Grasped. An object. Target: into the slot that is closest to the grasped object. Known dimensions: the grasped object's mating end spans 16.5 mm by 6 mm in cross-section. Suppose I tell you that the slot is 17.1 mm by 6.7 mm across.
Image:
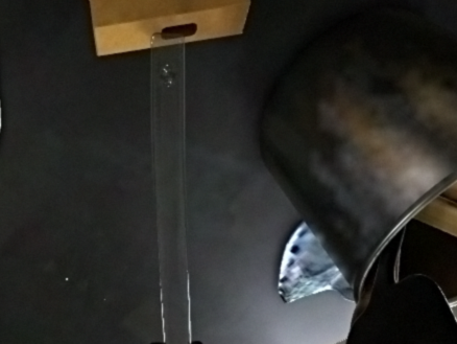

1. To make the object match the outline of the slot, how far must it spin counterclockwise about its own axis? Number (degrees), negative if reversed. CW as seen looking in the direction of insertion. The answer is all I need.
7.4
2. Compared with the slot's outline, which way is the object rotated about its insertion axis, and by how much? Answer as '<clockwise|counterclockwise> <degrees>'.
clockwise 7.4
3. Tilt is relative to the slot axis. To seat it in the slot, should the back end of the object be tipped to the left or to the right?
right
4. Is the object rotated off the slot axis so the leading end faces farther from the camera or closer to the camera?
closer
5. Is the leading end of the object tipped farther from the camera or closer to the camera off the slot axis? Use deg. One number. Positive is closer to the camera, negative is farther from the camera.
2.4
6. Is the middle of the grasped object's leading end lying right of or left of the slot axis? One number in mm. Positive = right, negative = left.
-5.4
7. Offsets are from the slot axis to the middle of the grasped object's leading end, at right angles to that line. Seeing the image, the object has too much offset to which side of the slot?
The left
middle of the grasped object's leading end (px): (167, 36)
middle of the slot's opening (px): (178, 31)
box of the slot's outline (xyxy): [160, 23, 197, 39]
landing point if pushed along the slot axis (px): (167, 33)
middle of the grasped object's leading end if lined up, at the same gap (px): (179, 34)
